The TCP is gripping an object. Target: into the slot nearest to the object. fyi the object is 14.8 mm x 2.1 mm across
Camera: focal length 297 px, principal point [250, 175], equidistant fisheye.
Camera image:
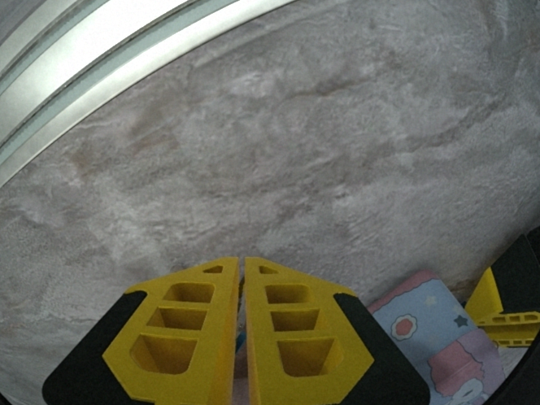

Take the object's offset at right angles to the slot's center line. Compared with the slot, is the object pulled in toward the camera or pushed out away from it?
Pushed out
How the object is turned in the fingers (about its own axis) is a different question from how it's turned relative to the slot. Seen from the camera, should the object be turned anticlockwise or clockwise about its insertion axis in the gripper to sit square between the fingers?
Anticlockwise
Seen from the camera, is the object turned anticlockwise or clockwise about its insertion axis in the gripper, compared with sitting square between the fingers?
Clockwise
